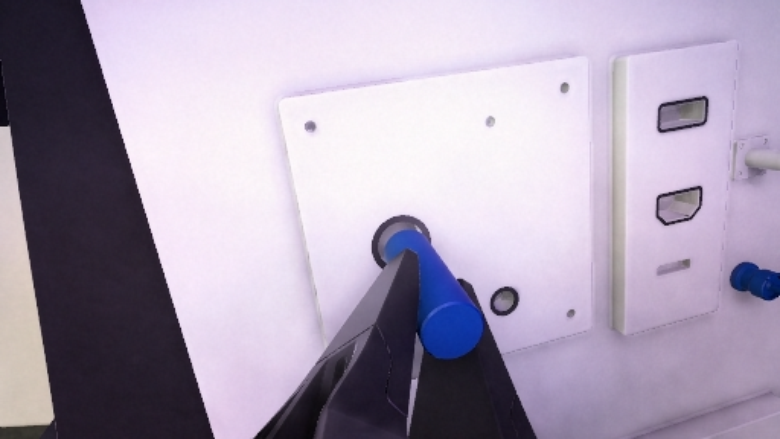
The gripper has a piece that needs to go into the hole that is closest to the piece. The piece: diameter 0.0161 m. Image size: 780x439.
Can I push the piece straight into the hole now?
Not yet. Tilt the piece's tail end 2° right and 5° up in the image, pivoting on its leading end. Then slide it straight in.

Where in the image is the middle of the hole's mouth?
(401, 245)

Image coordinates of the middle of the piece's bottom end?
(406, 250)

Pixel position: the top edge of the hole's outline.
(401, 221)

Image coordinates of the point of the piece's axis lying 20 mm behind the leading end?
(421, 277)

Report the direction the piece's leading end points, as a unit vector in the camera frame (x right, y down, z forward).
[-0.19, -0.33, 0.92]

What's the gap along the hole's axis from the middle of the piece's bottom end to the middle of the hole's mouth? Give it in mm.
6.0 mm

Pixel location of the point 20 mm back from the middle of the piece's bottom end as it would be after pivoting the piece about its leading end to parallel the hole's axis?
(424, 271)

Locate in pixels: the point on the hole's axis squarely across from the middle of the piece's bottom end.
(406, 250)

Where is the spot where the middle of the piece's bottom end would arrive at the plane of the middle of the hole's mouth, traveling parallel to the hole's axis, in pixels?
(402, 245)
